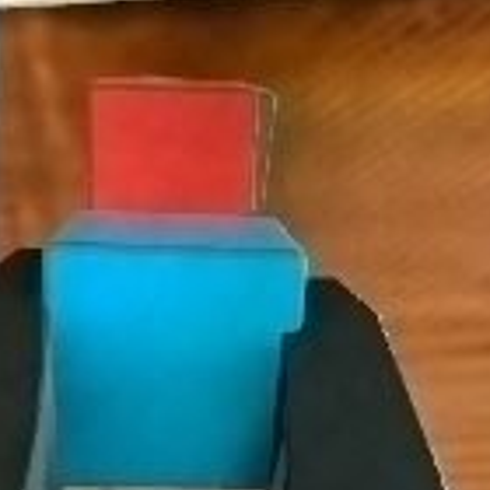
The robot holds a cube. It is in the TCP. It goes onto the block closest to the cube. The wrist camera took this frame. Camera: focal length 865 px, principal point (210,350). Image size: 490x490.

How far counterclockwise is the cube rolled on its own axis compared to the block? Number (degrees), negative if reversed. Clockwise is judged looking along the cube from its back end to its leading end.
-1
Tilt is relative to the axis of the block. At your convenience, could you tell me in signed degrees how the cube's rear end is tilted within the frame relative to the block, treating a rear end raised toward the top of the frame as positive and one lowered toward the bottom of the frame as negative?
+3°
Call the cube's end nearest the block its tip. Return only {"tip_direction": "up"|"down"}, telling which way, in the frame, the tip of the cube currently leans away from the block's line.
{"tip_direction": "down"}
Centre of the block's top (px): (171,258)
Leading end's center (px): (172,313)
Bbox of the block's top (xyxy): [84, 84, 259, 410]
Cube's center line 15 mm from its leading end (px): (172,341)
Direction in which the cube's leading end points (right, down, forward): [-0.04, -0.28, 0.96]
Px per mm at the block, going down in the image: 5.4
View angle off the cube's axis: 14°
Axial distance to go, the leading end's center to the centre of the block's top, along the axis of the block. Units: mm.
Unclear when looking along the axis: probably 30 to 47 mm. A side view would help.
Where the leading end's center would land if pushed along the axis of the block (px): (173,260)
